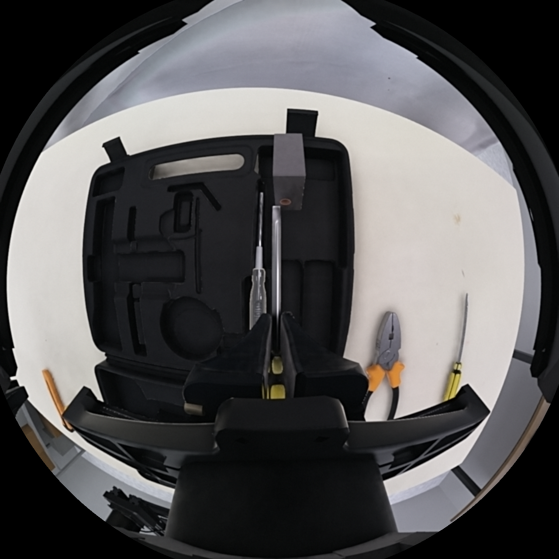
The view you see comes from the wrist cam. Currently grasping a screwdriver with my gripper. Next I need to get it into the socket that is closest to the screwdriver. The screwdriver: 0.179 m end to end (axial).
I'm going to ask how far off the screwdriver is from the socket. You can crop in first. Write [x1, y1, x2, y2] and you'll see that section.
[220, 160, 320, 260]
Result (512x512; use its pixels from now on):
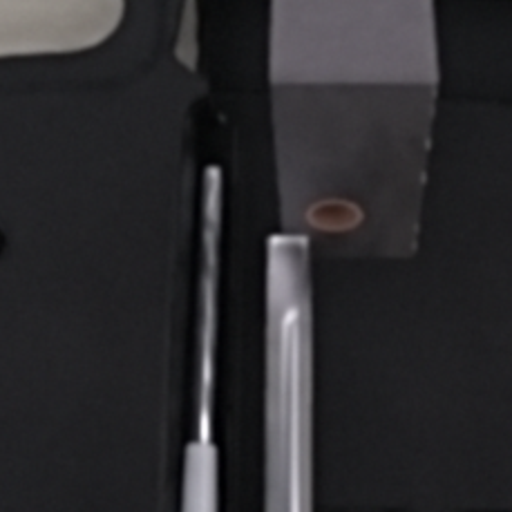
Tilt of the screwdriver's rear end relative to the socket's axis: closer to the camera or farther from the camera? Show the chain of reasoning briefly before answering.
If it were straight, the screwdriver would be seen about 58° from end-on
It's seen about 68° from end-on
Its rear end leans 68 - 58 = 10° farther from the camera, so its leading end points closer to the camera
Answer: farther
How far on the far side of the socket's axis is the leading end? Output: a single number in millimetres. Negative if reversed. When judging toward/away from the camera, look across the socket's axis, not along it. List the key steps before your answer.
Leading end at (289, 239), socket at (334, 215)
Gap along the axis ≈ 0.5 mm
Pushed straight in, it lands at (289, 235)
Its miss has a component of 20.2 px farther from the camera
Scale that way ≈ 4.4 px/mm
Offset = 20.2 / 4.4 = 4.6 mm
Answer: 4.6
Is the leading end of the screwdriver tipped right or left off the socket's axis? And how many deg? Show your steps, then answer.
Leading end at (289, 239)
20 mm back along its center line: (288, 396)
If it were straight, that would be at (287, 387)
The difference has a component of 0.7 px right
At about 8.63 px/mm, that's 0.7 / 8.63 = 0.1 mm
Its rear end leans asin(0.1 / 20) = 0° that way
Answer: 0 degrees
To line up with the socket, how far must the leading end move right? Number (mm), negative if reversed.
5.4
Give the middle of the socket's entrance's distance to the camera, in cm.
12.7 cm
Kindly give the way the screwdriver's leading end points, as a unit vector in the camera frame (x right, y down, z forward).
[0.00, -1.00, 0.03]
